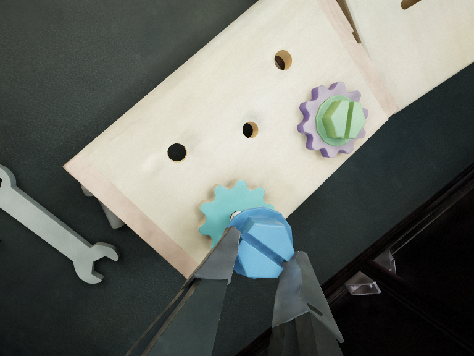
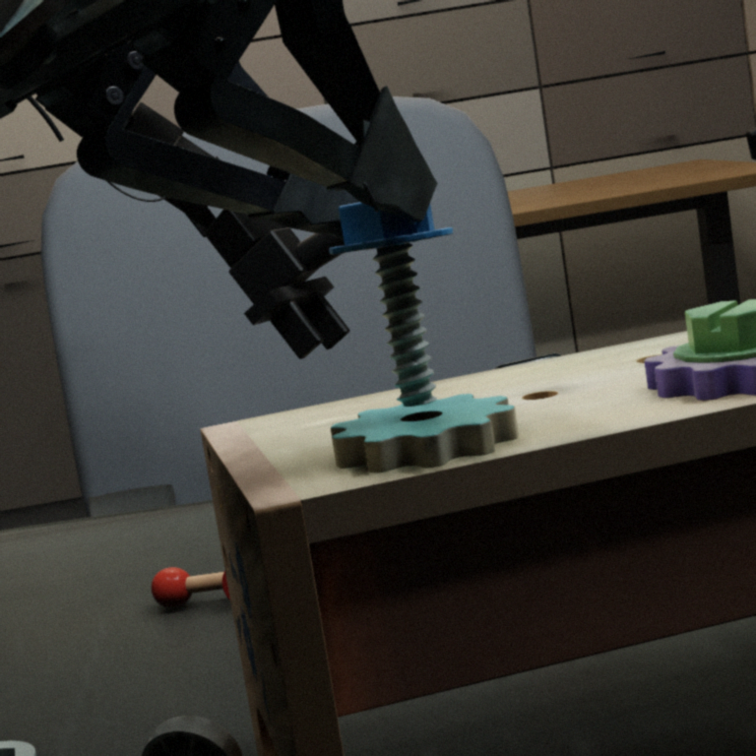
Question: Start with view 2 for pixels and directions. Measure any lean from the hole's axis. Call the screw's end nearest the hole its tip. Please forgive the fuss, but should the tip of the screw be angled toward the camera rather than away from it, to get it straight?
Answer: No
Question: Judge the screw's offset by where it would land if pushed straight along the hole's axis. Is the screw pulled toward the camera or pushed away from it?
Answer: pushed
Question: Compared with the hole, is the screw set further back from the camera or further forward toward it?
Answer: Further back
